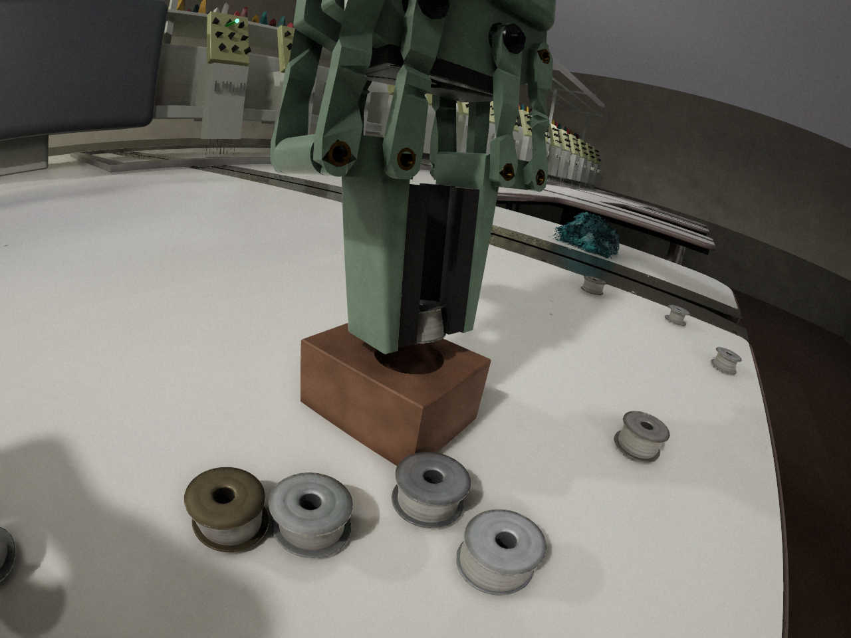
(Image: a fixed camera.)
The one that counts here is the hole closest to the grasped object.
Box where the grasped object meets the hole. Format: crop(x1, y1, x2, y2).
crop(350, 300, 470, 420)
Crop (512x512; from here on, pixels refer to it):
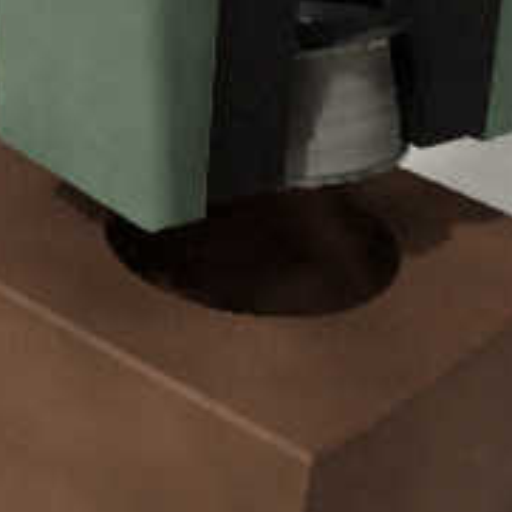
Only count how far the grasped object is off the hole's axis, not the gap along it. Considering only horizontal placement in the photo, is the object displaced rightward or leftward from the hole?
It's displaced rightward.
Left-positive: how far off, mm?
-1 mm
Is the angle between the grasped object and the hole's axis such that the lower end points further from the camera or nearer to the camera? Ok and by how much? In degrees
11° nearer
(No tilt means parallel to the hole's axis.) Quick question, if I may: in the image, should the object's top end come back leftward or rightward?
It should come back 11° rightward.
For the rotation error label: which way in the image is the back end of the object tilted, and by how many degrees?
Left, 11°
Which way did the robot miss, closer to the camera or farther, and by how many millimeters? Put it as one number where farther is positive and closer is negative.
+2 mm
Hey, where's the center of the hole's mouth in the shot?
(252, 238)
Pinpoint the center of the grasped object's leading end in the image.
(275, 162)
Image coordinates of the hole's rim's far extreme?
(263, 172)
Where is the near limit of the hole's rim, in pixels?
(240, 314)
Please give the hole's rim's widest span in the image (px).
300
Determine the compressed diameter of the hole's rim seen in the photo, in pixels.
142
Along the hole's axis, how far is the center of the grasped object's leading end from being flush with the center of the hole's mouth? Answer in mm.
6 mm
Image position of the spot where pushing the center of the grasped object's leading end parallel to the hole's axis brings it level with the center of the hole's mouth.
(264, 229)
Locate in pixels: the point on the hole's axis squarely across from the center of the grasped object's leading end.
(263, 170)
